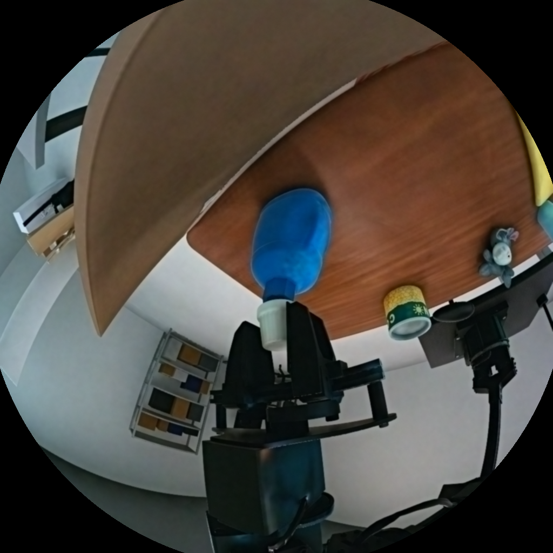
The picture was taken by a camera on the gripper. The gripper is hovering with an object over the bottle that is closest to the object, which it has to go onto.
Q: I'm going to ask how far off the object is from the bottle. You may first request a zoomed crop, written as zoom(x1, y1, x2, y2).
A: zoom(220, 260, 320, 360)
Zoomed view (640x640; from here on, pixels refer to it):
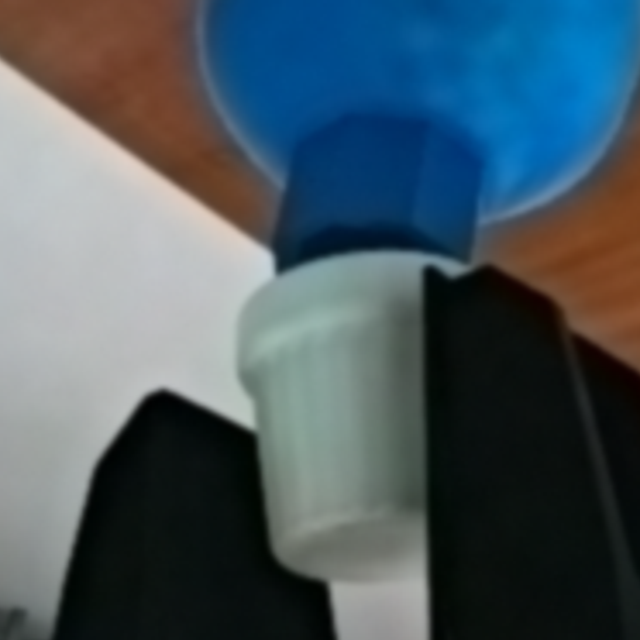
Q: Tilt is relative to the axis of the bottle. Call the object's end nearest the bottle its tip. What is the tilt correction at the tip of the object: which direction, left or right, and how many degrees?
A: Right, 13°
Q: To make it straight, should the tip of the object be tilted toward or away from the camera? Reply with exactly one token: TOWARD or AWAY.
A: AWAY
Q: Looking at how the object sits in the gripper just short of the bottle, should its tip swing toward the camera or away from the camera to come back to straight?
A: Its tip should swing 2° away from the camera.
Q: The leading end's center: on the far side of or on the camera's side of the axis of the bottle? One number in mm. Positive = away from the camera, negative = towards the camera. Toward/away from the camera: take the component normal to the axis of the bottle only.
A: 0.1
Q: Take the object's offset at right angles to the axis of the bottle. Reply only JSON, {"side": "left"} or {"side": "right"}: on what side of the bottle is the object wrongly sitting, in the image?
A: {"side": "right"}
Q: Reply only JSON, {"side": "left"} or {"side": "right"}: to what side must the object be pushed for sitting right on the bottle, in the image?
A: {"side": "left"}
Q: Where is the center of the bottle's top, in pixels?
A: (371, 278)
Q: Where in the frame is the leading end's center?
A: (370, 317)
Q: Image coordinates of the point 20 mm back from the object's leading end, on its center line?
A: (387, 513)
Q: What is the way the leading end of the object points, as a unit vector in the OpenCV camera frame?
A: [-0.07, -0.78, 0.62]
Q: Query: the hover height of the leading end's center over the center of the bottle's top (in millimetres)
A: 4.3 mm
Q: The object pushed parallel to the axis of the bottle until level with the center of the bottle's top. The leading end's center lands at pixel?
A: (377, 280)
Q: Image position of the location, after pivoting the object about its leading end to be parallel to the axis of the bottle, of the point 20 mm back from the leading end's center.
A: (334, 506)
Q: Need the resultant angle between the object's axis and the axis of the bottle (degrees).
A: 14°
